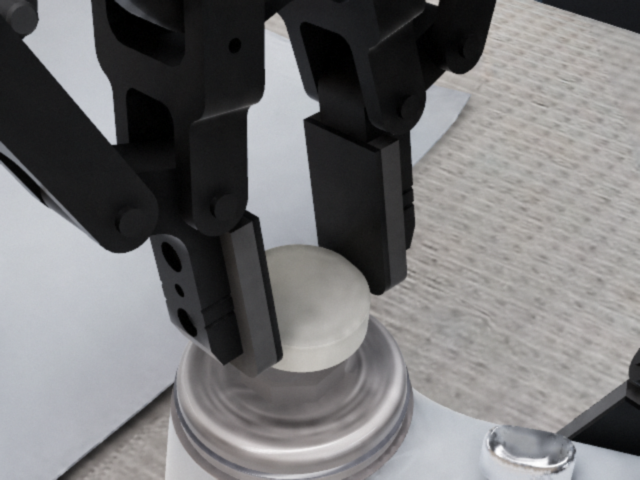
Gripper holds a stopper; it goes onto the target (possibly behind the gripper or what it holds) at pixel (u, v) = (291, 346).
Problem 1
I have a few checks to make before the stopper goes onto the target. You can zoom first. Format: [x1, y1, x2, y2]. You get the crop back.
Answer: [210, 200, 440, 430]
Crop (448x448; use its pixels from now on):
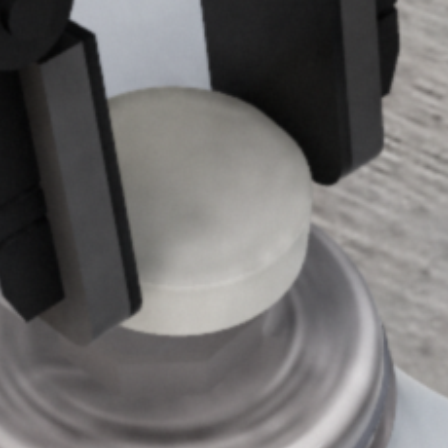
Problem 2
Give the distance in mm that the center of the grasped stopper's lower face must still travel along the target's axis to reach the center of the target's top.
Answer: 7.2 mm
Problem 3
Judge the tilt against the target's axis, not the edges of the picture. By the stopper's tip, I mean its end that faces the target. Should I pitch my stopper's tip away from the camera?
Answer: No.
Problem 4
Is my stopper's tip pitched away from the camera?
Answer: Yes.
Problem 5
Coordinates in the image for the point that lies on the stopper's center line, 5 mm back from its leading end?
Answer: (175, 199)
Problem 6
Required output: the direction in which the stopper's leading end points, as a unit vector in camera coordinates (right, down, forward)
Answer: [-0.05, 0.71, 0.70]
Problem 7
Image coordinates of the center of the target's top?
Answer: (158, 286)
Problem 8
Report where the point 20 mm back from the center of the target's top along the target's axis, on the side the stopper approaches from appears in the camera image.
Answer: (156, 159)
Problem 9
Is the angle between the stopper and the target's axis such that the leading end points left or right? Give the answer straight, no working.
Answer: Left
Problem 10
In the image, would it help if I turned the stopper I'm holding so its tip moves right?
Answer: Yes
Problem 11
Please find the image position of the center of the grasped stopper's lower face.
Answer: (174, 229)
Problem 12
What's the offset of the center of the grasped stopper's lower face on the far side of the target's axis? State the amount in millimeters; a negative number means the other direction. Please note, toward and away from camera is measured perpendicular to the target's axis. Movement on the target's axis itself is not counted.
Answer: 2.0
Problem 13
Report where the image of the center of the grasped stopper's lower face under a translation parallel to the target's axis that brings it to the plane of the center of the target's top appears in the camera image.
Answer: (174, 273)
